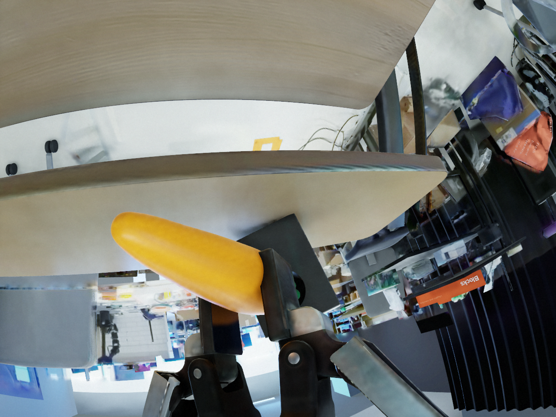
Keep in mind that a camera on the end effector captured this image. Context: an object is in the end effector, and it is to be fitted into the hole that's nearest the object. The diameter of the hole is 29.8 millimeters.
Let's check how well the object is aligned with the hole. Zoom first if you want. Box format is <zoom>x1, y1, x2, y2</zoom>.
<zoom>190, 220, 350, 380</zoom>
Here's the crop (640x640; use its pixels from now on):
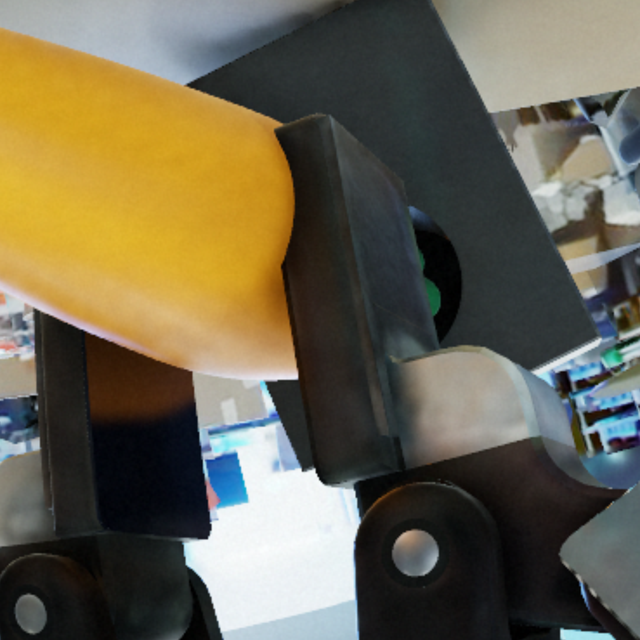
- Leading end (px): (382, 298)
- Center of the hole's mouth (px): (372, 285)
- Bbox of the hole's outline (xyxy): [286, 198, 461, 373]
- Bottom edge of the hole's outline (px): (372, 374)
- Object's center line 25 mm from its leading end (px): (326, 279)
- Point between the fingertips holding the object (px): (212, 192)
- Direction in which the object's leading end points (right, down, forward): [0.34, 0.41, 0.85]
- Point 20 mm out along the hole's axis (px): (345, 273)
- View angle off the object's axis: 19°
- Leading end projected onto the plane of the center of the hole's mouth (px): (386, 300)
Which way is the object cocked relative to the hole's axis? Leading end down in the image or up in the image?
Down
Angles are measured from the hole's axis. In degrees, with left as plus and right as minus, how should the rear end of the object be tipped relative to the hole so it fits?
-7°
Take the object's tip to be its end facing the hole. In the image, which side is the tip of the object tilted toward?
Right
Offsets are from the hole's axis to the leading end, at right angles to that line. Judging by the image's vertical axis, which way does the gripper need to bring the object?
Up
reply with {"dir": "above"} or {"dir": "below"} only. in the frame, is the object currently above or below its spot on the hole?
{"dir": "below"}
